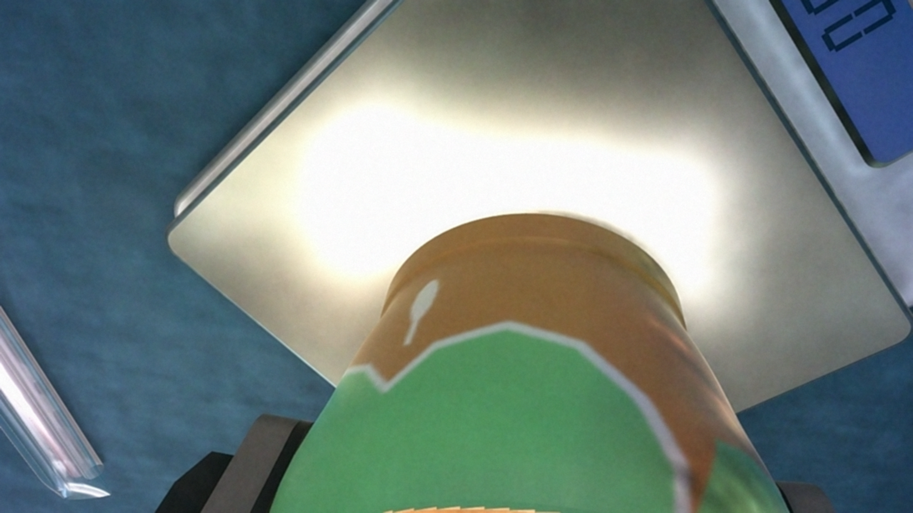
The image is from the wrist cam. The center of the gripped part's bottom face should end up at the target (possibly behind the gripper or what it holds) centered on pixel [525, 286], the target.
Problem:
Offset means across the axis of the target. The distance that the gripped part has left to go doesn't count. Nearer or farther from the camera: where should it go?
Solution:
nearer
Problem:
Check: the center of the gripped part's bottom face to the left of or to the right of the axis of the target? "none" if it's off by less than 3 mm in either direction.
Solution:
none
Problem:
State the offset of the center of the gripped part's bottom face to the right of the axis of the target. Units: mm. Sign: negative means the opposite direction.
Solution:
0.6
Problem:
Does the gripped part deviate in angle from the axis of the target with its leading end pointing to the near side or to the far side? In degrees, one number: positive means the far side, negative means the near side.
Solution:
-8.2
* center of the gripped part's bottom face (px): [528, 328]
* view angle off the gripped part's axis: 46.8 degrees
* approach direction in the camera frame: [0.11, -0.53, 0.84]
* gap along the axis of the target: 10.5 mm
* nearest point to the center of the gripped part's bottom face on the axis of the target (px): [524, 322]
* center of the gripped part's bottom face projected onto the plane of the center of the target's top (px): [529, 292]
